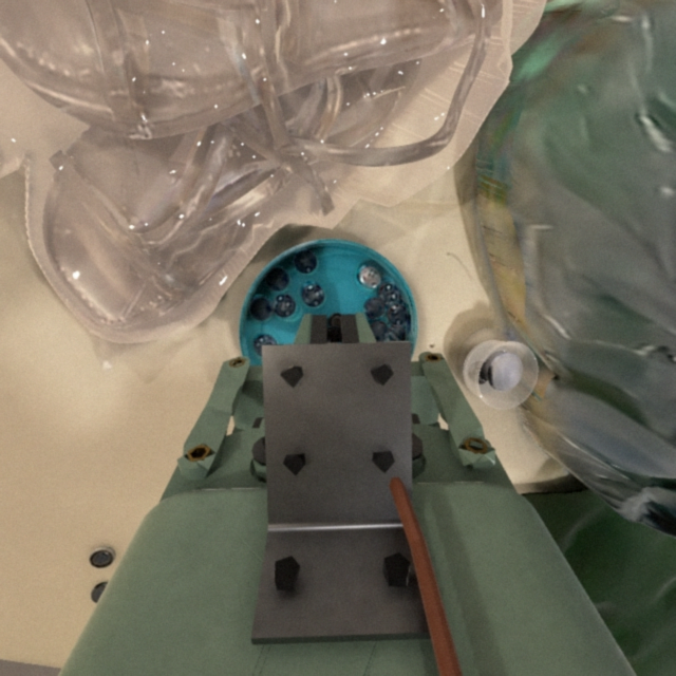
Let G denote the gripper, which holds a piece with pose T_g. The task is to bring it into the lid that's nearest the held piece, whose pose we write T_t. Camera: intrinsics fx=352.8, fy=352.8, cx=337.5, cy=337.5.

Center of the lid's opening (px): [333, 333]
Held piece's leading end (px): [334, 335]
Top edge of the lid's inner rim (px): [333, 242]
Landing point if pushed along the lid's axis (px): [332, 333]

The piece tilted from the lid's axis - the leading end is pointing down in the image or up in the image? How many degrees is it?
Can't tell exactly from this view: probably between 44 degrees up and 5 degrees up. I'd look again from closer, or from another side.

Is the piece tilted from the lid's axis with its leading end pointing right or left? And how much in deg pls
Hard to tell from this view: somewhere between 24 degrees left and 15 degrees right. I'd look again from closer, or from another side.

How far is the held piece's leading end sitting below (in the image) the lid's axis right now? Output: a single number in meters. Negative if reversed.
0.0004
